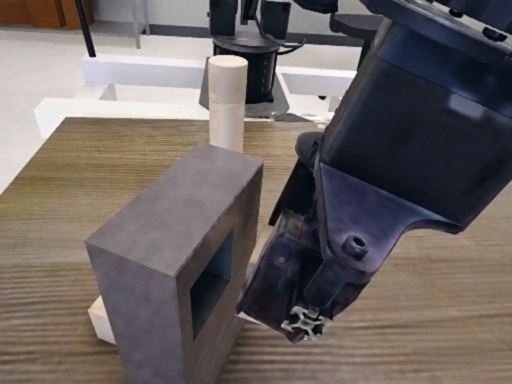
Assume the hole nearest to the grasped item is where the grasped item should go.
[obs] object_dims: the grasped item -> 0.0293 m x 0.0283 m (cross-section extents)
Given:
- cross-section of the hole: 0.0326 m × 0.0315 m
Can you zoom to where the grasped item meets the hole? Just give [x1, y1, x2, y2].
[100, 94, 390, 384]
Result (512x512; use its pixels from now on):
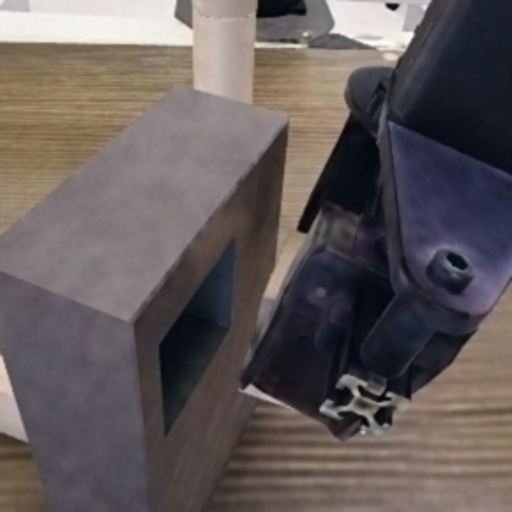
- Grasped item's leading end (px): (265,305)
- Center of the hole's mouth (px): (200,335)
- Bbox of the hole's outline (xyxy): [158, 235, 235, 438]
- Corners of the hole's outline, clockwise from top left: (235,235), (230,327), (164,438), (158,345)
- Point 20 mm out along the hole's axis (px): (286,368)
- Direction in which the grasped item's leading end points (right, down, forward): [-0.95, -0.29, 0.11]
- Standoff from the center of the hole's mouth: 9 mm
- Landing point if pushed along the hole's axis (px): (232,293)
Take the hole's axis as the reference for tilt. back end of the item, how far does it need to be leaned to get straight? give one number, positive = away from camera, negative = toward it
-9°
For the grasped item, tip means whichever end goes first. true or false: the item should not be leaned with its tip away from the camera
false
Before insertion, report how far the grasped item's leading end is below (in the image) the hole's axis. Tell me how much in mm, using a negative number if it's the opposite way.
-11
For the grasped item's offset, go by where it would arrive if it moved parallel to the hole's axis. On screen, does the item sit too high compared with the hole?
Yes
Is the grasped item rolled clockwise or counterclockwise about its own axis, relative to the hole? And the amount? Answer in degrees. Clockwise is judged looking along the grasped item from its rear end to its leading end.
11° clockwise
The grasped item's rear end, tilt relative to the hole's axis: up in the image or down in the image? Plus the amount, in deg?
2° up
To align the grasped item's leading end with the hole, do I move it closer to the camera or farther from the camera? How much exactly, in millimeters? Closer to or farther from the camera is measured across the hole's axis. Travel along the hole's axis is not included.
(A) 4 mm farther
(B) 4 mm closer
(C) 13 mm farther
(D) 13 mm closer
D
